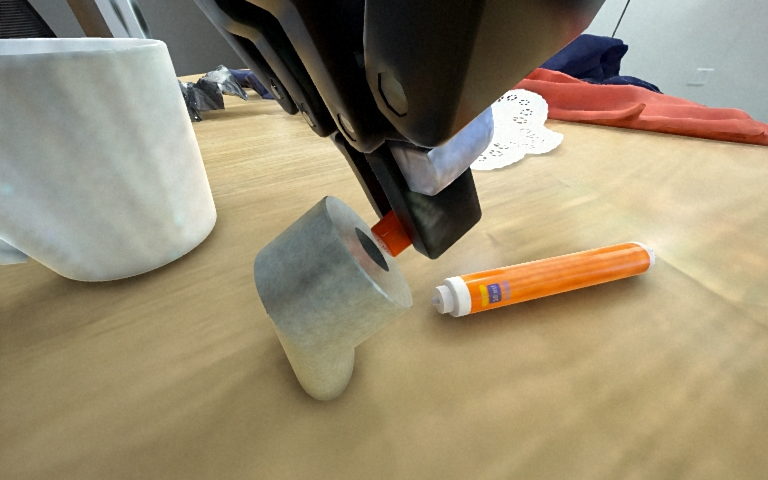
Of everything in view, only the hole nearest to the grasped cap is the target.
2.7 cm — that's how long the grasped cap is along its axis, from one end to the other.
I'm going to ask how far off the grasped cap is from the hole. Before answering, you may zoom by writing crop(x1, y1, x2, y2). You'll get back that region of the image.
crop(330, 200, 430, 300)
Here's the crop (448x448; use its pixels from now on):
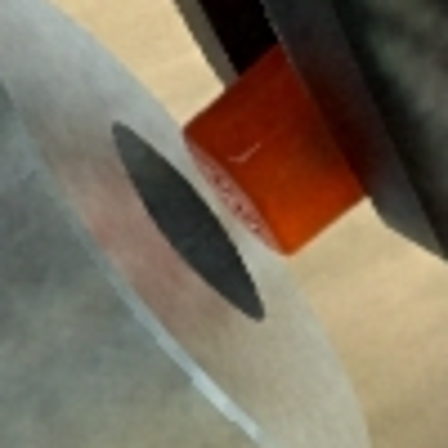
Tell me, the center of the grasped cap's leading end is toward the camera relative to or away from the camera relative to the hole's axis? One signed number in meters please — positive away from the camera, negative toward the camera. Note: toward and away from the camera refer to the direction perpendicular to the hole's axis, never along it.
0.000
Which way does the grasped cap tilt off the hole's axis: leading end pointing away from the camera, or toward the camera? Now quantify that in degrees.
Toward, 19.4°
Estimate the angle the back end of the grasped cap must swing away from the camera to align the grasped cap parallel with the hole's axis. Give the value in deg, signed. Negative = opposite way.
-19.4
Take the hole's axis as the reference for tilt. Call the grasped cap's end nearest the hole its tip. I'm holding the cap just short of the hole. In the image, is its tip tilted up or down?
Down
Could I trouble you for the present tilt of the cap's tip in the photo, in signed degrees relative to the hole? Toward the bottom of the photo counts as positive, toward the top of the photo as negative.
+2.5°
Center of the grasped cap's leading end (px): (230, 197)
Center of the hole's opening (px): (189, 220)
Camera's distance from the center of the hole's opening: 8.1 cm
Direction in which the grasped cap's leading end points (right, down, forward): [-0.76, 0.63, -0.17]
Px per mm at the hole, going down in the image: 14.7
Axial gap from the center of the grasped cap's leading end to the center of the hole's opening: 0.003 m
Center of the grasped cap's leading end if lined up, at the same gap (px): (226, 192)
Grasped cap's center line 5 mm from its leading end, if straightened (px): (289, 152)
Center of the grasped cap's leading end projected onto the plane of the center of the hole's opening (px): (194, 224)
